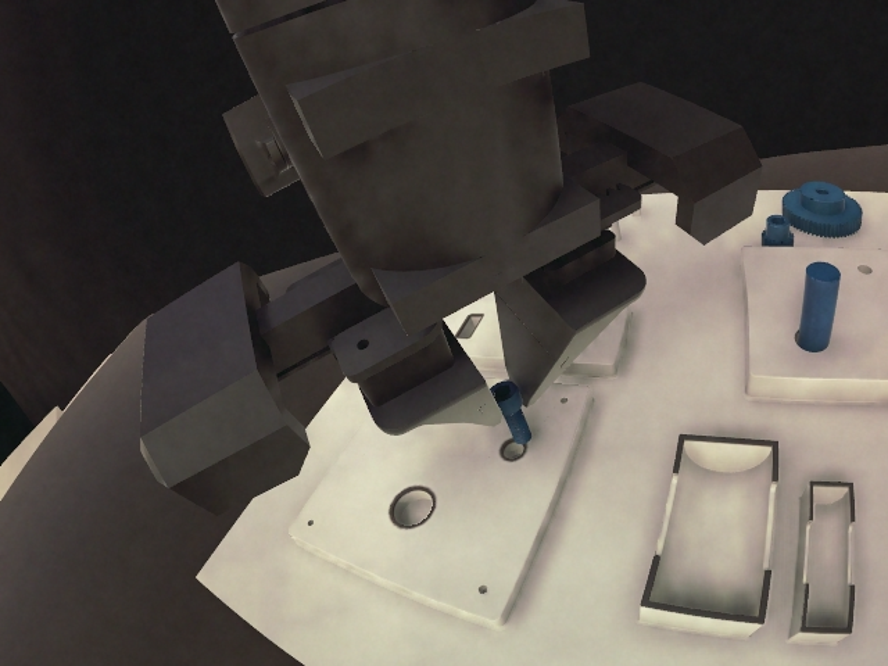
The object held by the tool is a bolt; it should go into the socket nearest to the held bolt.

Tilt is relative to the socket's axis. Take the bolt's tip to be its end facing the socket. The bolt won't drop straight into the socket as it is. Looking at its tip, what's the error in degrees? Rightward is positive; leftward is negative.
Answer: +2°
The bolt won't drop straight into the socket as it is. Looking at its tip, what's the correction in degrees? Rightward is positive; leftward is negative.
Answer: -2°
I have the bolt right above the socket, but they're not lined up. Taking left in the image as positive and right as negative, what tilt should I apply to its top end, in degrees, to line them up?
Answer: -2°
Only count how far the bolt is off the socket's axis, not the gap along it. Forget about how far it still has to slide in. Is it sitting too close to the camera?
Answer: No
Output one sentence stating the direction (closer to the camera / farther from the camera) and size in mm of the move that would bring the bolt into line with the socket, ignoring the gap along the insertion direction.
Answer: Move it 3.1 mm closer to the camera.
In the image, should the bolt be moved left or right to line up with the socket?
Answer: Left
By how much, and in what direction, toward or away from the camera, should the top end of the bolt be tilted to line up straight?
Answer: 5° toward the camera
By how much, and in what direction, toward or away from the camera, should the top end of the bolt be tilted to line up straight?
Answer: 5° toward the camera
